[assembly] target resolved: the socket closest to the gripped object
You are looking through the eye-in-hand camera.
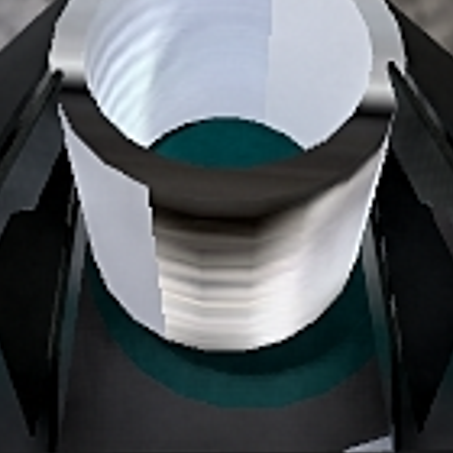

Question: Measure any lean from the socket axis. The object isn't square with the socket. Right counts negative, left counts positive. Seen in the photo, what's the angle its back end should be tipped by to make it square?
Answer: 3°
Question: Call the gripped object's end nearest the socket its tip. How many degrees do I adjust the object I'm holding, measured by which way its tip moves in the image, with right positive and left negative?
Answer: 3°
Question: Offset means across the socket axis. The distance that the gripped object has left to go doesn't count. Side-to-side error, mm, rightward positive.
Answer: -4 mm
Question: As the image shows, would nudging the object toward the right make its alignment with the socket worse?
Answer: No
